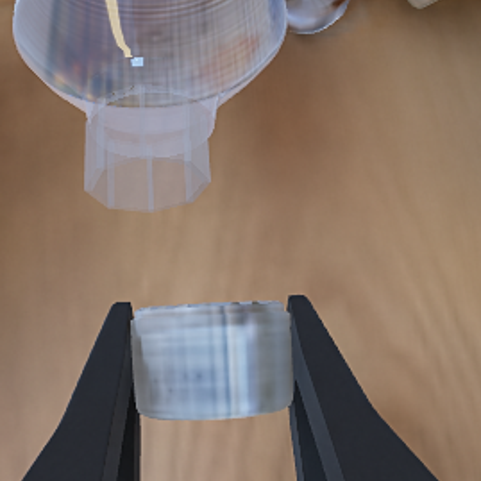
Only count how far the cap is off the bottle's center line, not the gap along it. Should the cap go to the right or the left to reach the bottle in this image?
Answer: The left
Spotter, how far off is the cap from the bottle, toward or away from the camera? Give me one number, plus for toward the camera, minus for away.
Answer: -1 mm
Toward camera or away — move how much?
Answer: 1 mm toward the camera.
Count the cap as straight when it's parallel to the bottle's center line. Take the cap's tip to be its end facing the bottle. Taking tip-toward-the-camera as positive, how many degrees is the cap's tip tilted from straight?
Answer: 16 degrees
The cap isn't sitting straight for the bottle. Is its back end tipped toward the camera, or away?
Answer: Away
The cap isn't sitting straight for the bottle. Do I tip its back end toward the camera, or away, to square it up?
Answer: Toward
